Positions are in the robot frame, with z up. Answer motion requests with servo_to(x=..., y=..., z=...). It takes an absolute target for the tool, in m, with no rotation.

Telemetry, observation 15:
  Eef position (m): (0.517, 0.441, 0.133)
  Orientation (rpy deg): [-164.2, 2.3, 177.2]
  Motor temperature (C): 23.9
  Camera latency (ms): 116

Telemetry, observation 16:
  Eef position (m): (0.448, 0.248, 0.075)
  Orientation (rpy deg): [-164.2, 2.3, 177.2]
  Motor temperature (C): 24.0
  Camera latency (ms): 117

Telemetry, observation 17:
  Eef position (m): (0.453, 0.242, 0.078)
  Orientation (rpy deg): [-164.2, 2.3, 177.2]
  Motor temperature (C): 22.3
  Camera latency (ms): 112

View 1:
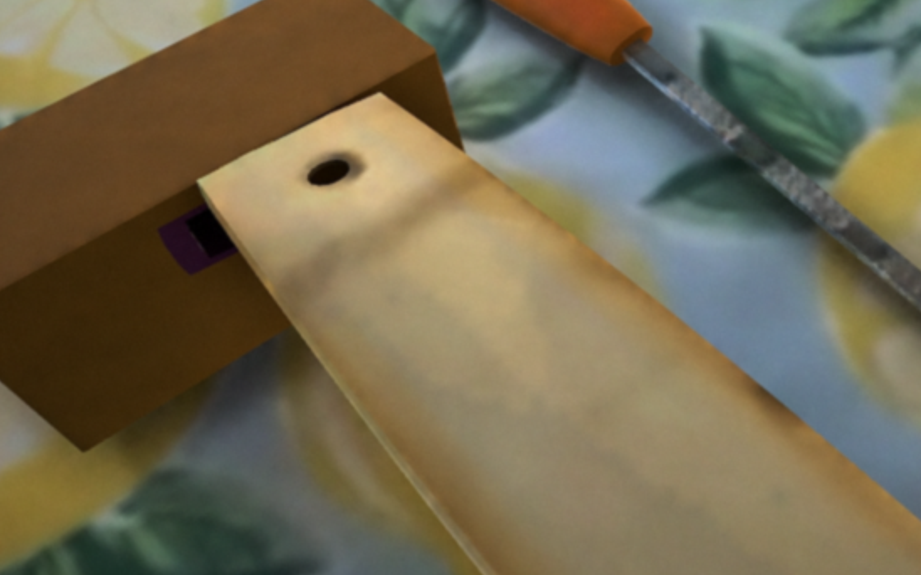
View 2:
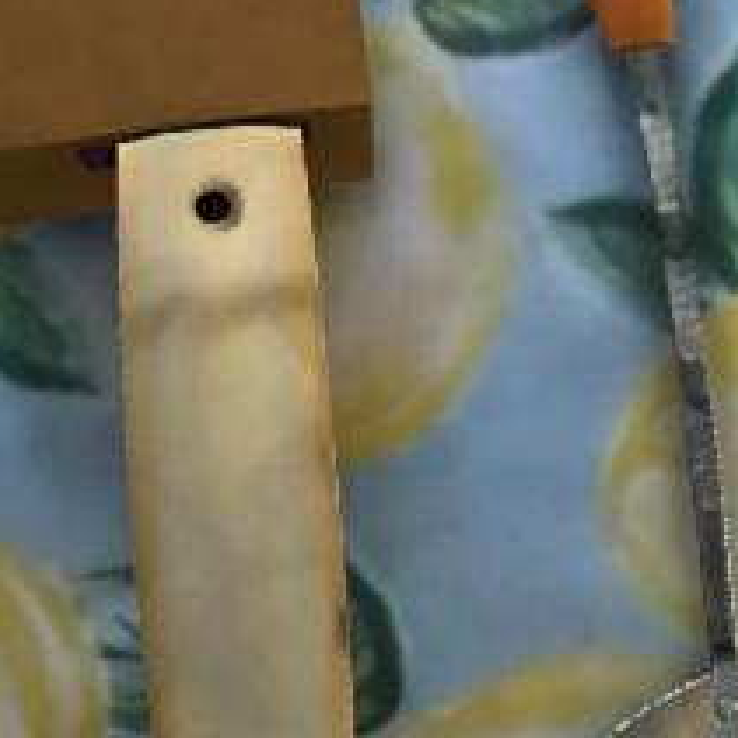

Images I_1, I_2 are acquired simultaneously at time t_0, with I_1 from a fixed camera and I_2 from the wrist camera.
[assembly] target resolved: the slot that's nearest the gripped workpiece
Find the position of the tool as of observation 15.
(0.517, 0.441, 0.133)

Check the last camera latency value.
112 ms

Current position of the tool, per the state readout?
(0.453, 0.242, 0.078)
